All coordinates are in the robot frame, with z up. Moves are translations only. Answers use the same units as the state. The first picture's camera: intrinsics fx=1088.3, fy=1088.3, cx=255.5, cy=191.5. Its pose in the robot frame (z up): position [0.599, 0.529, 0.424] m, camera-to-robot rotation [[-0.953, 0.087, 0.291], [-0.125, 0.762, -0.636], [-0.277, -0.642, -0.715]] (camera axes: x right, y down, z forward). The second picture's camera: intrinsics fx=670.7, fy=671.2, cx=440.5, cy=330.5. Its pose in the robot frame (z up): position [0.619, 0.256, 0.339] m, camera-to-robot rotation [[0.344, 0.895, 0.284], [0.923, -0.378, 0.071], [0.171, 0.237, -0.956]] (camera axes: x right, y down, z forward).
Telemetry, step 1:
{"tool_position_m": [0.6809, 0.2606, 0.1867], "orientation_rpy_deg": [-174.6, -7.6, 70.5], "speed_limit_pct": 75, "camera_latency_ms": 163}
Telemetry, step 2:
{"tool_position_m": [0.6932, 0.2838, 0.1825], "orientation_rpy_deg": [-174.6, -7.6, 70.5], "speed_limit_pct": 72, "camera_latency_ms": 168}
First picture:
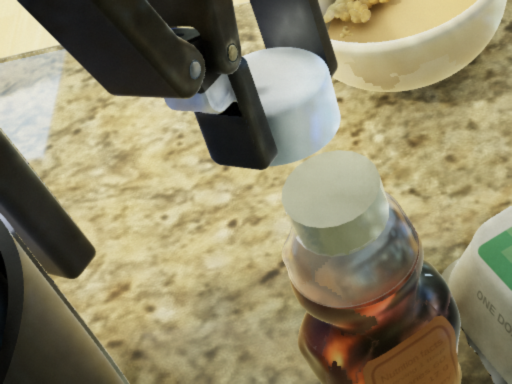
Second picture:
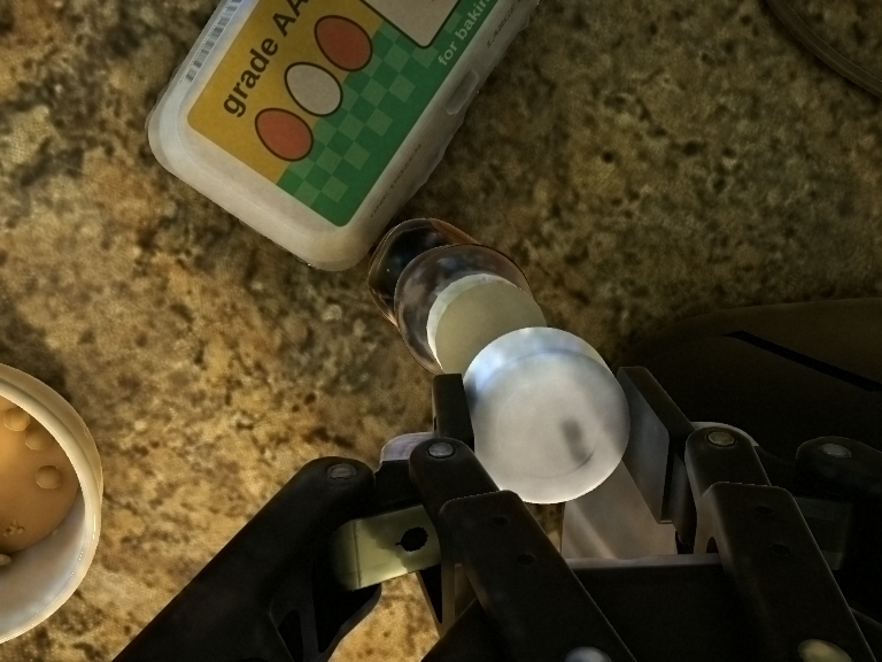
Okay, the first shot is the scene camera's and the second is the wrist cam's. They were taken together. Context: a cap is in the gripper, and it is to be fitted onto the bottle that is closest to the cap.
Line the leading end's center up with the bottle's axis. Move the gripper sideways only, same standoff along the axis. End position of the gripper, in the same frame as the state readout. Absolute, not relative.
[0.6837, 0.2831, 0.1825]

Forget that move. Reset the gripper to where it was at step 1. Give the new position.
[0.6809, 0.2606, 0.1867]

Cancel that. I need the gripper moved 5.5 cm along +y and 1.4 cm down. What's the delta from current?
[0.0000, 0.0550, -0.0140]
